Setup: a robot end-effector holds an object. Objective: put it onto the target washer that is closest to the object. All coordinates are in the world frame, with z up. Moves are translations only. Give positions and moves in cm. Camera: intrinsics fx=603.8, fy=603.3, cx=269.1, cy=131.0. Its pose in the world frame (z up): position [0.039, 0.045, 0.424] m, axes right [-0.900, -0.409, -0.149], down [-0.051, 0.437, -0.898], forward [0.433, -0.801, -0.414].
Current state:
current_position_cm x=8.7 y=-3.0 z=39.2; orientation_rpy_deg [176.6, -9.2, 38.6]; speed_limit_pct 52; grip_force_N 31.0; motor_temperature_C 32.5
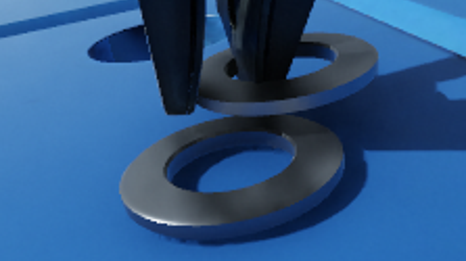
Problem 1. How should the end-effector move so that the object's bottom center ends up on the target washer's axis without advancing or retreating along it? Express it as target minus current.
x=0.0 y=2.0 z=0.0
